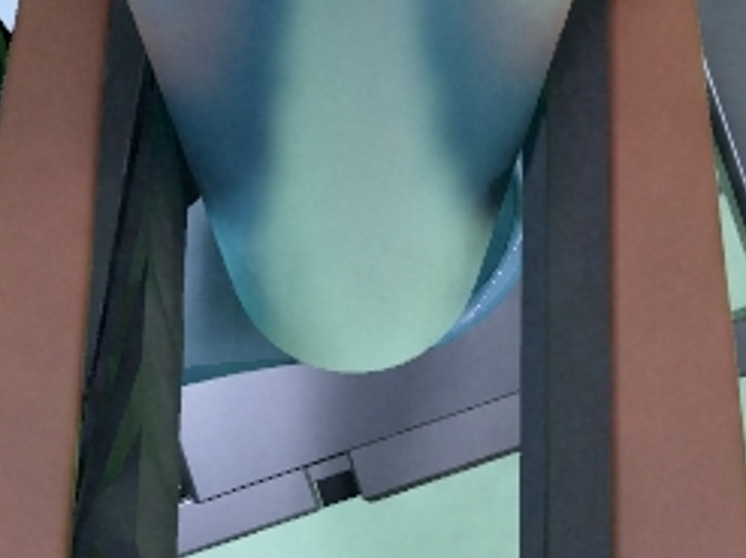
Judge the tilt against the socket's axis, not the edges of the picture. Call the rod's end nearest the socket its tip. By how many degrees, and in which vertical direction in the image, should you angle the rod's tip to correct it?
14° up

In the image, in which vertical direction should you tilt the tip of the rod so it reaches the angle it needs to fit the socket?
Up

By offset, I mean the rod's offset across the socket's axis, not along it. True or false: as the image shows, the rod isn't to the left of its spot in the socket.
False

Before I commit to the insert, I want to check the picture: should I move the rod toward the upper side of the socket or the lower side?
Move it toward the upper side in the picture.

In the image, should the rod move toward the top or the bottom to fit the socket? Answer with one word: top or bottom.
top
